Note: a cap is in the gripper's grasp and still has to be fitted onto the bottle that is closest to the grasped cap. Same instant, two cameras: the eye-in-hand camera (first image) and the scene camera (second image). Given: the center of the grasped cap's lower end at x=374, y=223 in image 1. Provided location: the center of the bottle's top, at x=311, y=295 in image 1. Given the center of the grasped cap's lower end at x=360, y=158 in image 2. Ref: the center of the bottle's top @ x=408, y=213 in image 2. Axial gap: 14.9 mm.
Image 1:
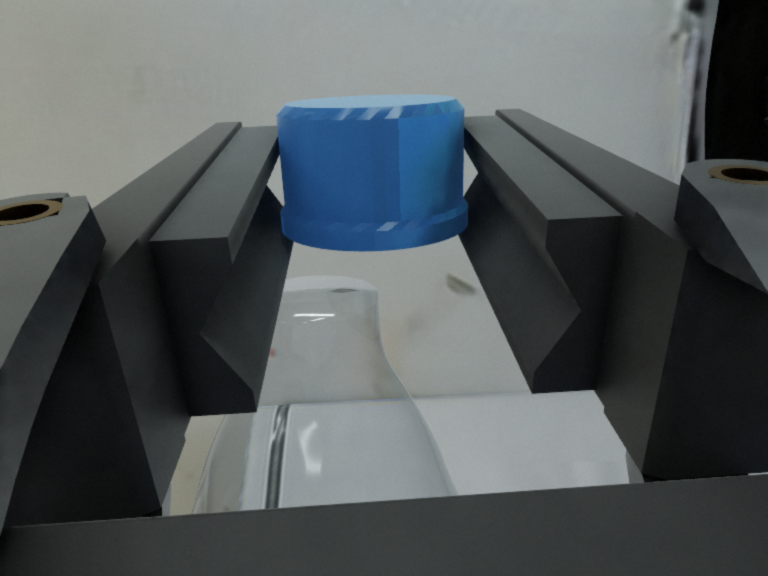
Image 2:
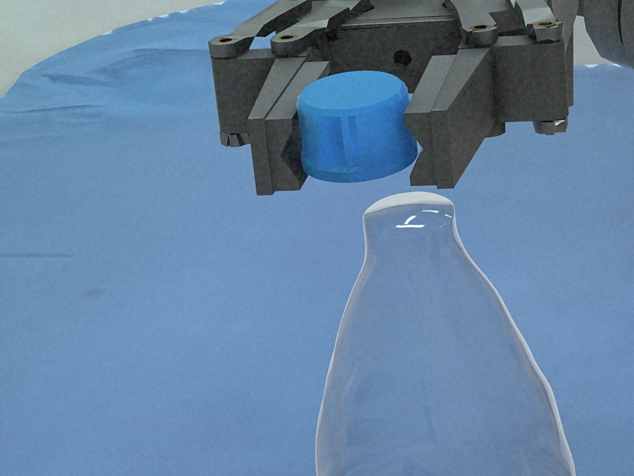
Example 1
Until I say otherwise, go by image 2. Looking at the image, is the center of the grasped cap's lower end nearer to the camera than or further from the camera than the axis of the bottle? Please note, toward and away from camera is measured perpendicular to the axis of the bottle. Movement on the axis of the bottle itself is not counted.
further
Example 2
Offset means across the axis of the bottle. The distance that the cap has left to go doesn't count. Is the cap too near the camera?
No
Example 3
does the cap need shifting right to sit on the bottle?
yes
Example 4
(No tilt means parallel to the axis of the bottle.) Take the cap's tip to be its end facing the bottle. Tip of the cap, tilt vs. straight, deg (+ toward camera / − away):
3°
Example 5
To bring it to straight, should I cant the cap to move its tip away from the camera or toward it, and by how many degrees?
Tip away from the camera, 3°
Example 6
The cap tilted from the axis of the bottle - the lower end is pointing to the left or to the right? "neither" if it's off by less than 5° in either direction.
neither
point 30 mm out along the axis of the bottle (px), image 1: x=298, y=136
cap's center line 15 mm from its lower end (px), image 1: x=371, y=136
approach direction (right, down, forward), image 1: [0.04, 0.95, 0.32]
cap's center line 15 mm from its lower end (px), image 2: x=353, y=109
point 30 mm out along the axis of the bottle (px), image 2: x=395, y=117
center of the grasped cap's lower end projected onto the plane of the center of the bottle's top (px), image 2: x=366, y=205
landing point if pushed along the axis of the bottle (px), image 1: x=378, y=301
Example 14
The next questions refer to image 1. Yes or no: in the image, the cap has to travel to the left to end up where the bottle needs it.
Yes
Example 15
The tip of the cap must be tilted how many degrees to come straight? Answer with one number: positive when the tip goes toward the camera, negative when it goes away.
+3°
